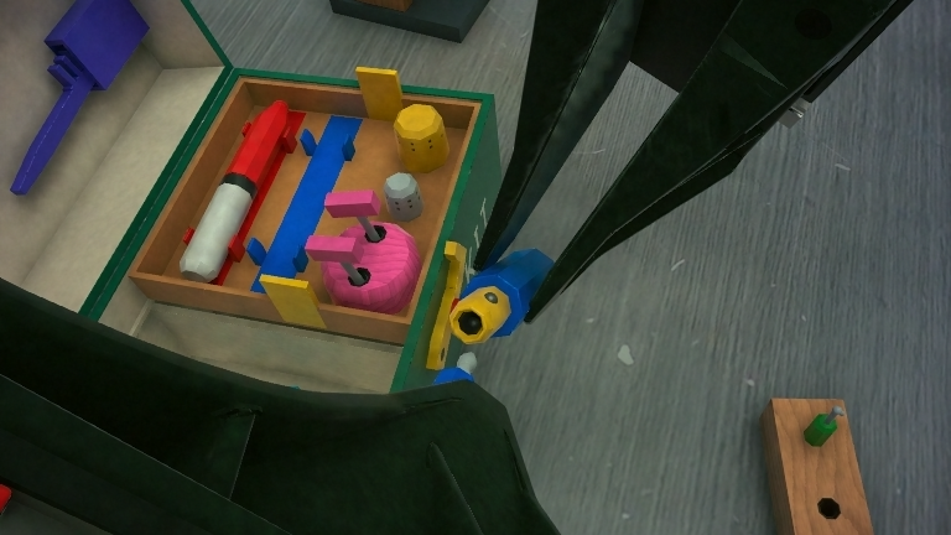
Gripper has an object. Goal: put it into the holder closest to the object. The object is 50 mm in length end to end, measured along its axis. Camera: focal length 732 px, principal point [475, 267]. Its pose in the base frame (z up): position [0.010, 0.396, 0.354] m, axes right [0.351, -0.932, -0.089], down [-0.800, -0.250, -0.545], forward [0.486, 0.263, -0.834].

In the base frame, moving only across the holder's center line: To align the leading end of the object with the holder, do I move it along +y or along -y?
+y
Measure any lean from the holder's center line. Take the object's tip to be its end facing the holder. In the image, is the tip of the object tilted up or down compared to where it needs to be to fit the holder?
up
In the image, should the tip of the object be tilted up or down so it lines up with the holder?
down
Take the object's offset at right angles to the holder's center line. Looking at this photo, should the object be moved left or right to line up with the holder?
It should be moved left.
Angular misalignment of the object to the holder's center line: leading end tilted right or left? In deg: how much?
7.2° left
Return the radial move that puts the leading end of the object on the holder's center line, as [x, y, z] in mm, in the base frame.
[3.5, 3.7, 3.8]
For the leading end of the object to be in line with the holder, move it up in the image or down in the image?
up
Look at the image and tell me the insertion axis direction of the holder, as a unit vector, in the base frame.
[0.74, 0.00, -0.67]
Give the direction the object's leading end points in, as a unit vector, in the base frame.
[0.76, 0.13, -0.64]
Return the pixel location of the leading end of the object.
[471, 355]
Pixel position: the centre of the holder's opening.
[468, 324]
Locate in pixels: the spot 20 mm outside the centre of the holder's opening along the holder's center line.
[438, 351]
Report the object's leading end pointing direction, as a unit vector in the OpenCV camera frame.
[0.20, -0.29, 0.94]
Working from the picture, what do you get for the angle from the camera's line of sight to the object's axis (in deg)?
26.5
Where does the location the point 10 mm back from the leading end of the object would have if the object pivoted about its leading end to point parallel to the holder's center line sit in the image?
[456, 369]
